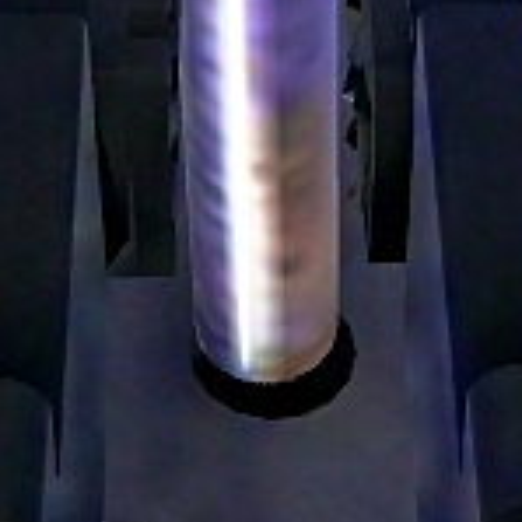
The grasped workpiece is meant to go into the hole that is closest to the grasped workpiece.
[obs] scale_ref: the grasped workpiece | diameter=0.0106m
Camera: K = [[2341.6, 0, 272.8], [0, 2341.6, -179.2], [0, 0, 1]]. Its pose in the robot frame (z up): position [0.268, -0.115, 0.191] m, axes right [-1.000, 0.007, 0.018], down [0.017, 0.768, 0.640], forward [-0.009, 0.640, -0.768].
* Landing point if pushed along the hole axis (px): (266, 342)
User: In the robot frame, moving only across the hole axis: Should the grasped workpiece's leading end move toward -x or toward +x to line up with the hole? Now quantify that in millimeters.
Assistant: -x, 0.5 mm
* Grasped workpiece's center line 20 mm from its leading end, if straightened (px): (278, 151)
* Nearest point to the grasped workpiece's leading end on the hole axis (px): (272, 336)
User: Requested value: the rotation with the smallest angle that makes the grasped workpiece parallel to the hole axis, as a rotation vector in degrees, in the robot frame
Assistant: [-1, 0, -4]
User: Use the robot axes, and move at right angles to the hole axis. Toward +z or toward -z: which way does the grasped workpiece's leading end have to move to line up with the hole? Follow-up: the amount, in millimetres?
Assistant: +z, 0.6 mm
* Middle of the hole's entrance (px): (272, 349)
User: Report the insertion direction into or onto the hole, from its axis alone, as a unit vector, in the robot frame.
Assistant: [0.05, 1.00, 0.00]
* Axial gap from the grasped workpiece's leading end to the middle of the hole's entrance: 1.5 mm
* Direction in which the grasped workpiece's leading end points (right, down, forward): [0.02, 0.78, 0.63]
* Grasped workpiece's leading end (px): (266, 330)
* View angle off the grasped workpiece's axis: 39 degrees
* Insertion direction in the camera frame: [-0.04, 0.77, 0.64]
